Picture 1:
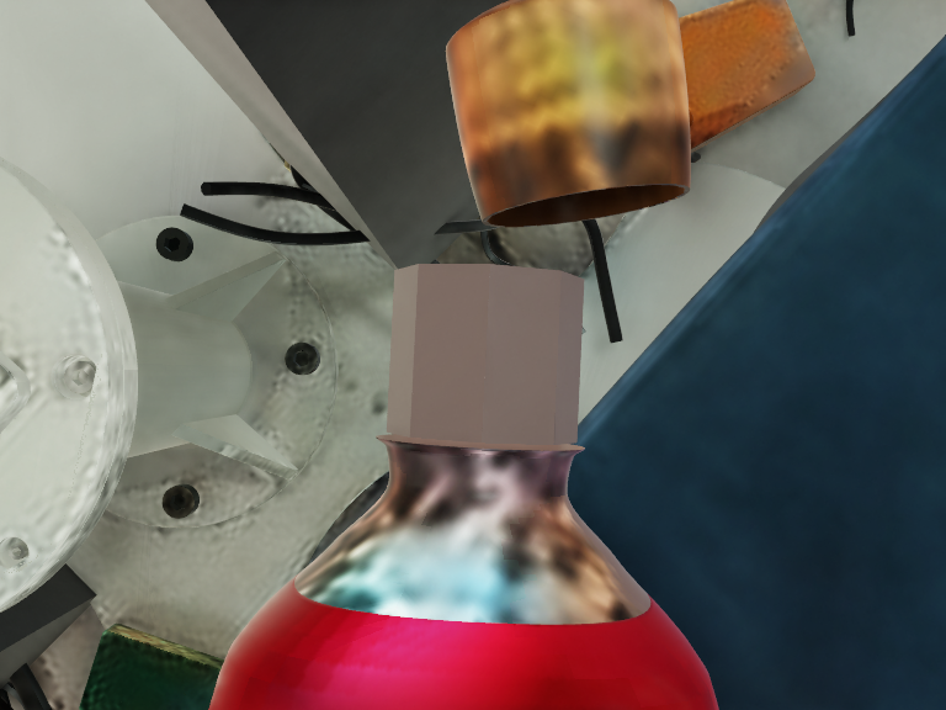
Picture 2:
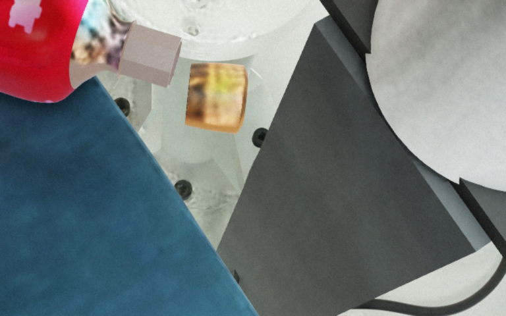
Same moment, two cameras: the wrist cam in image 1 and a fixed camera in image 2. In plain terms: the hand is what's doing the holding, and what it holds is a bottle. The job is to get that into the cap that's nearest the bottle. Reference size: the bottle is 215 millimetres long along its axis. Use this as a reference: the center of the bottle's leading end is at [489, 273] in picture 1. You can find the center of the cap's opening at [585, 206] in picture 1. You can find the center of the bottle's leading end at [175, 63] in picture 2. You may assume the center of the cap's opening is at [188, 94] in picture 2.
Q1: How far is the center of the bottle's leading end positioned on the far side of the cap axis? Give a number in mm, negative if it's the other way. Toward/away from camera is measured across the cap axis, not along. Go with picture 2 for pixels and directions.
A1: 5.0

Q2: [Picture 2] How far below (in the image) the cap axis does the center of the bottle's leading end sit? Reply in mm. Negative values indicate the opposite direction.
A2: -12.9

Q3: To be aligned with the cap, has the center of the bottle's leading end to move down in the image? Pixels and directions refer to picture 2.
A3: Yes

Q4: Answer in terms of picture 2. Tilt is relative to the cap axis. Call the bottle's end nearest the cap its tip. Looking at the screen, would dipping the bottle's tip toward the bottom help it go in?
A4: No

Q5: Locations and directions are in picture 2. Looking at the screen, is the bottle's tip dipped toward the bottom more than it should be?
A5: Yes

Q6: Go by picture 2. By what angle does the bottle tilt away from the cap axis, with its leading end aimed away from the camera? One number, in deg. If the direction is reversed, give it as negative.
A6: -4

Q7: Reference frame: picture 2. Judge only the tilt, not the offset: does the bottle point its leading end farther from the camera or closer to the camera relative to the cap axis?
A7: Closer
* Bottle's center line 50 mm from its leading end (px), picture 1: [468, 655]
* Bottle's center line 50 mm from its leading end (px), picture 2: [67, 30]
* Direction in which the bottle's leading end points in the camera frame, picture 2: [0.96, 0.29, 0.04]
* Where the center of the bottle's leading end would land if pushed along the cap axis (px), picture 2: [190, 65]
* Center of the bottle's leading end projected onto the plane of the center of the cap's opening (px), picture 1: [482, 221]

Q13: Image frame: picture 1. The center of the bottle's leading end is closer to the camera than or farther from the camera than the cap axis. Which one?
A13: Closer

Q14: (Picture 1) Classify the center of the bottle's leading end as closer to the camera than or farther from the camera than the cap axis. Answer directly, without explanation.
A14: Closer
